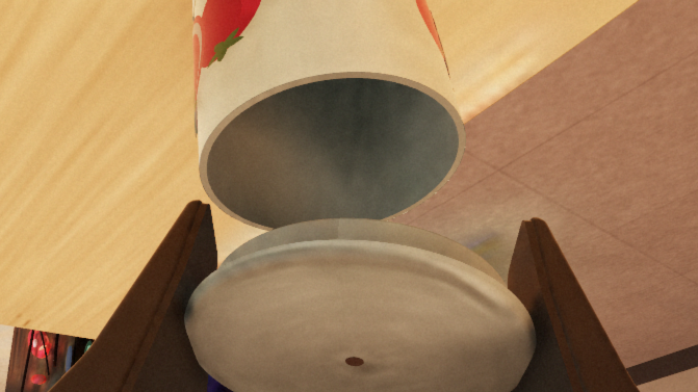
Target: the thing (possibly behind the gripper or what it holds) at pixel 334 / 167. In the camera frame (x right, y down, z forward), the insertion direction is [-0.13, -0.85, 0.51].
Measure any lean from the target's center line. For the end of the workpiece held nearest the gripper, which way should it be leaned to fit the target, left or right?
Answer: right
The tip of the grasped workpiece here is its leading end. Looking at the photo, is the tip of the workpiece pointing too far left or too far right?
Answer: It's pointing too far right.
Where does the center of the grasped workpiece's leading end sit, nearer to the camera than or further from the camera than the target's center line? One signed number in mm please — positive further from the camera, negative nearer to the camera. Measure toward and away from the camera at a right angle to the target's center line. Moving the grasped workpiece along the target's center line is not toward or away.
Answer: -3.7
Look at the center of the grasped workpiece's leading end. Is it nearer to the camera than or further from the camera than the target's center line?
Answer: nearer
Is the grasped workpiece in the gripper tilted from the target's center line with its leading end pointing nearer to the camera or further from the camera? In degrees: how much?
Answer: 10.2 degrees further
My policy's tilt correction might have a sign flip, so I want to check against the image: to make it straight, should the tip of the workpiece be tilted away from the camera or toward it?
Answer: The tip should be tilted toward the camera.
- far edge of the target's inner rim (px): [344, 229]
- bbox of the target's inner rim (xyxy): [206, 77, 458, 231]
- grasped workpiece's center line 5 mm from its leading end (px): [356, 343]
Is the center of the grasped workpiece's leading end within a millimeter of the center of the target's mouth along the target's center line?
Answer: no
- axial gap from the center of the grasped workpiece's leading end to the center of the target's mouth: 27.7 mm
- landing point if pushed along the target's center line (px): [332, 154]
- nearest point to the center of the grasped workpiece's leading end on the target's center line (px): [359, 321]
